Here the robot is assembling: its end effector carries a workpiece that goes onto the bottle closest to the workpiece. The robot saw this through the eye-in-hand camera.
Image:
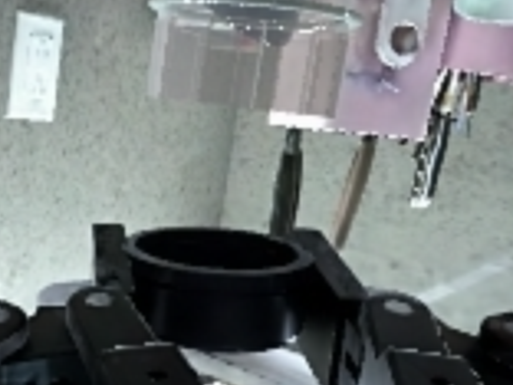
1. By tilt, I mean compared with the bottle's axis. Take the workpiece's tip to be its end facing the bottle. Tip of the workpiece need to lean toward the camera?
No

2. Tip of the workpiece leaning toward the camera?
Yes

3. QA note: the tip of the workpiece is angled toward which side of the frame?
Left
